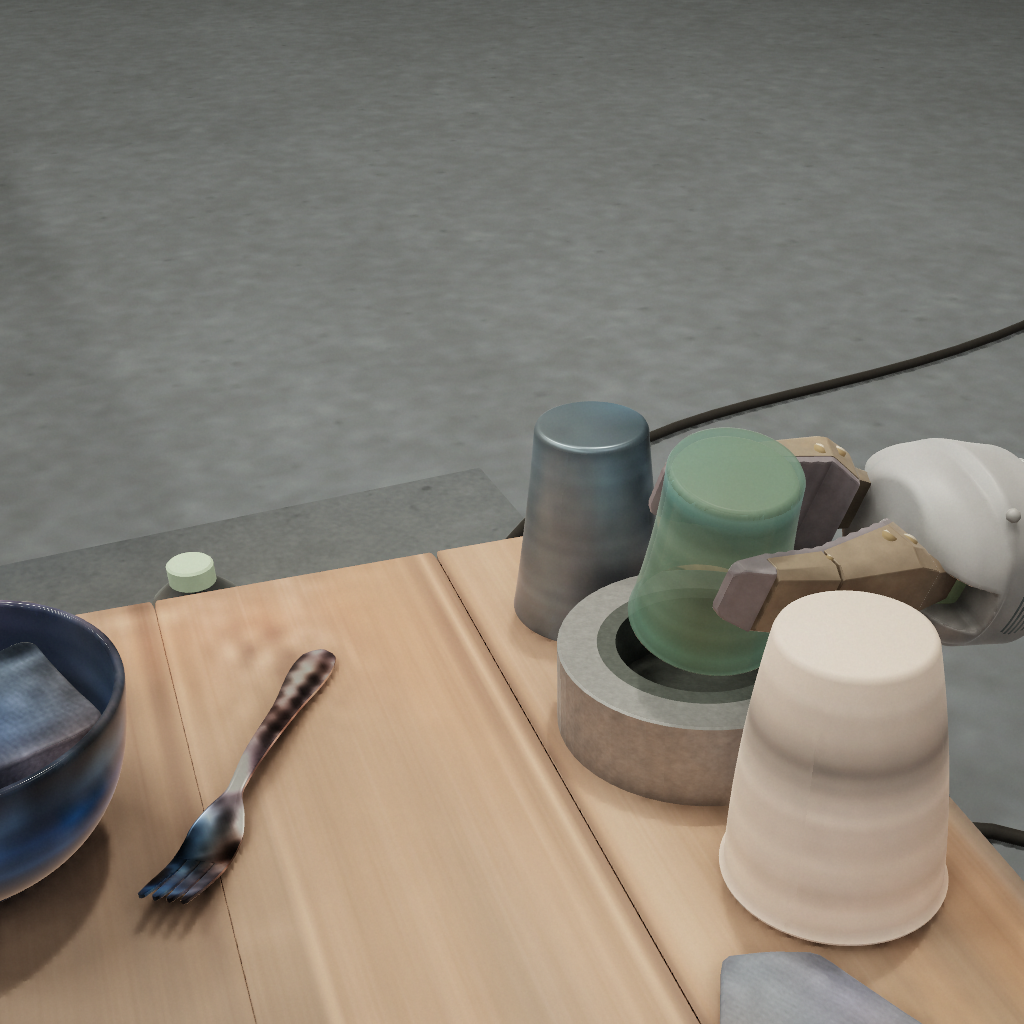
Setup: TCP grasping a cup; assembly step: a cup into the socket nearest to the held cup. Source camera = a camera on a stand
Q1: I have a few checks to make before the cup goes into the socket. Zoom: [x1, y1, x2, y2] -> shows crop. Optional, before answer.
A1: [500, 370, 900, 770]
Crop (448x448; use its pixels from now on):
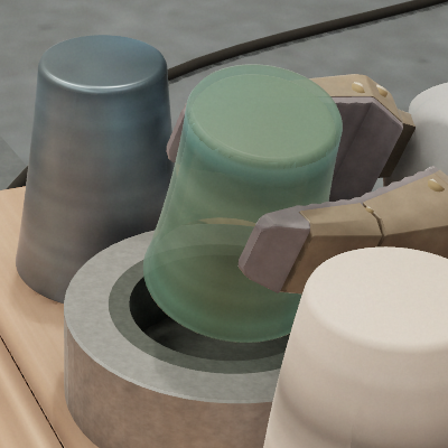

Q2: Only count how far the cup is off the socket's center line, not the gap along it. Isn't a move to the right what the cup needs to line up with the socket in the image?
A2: No

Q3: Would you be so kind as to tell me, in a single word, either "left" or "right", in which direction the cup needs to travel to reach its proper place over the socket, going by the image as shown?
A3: left

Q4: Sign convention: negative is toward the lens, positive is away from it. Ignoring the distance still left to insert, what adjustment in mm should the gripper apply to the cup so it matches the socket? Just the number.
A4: -6

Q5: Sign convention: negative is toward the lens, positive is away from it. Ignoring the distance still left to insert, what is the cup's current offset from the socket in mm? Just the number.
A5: 6

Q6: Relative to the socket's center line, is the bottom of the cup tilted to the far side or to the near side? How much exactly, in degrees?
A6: 12° to the far side

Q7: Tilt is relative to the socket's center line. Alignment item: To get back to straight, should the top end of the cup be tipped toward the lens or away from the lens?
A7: The top end should be tipped 12° away from the lens.
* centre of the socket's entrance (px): [224, 305]
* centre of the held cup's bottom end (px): [232, 277]
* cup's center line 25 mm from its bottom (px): [241, 230]
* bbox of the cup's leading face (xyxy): [143, 214, 322, 344]
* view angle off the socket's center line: 57°
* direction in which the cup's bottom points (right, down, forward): [-0.06, 0.74, 0.67]
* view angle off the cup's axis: 46°
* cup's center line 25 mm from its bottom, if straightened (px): [235, 221]
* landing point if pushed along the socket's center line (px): [231, 297]
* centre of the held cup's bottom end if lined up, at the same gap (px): [225, 284]
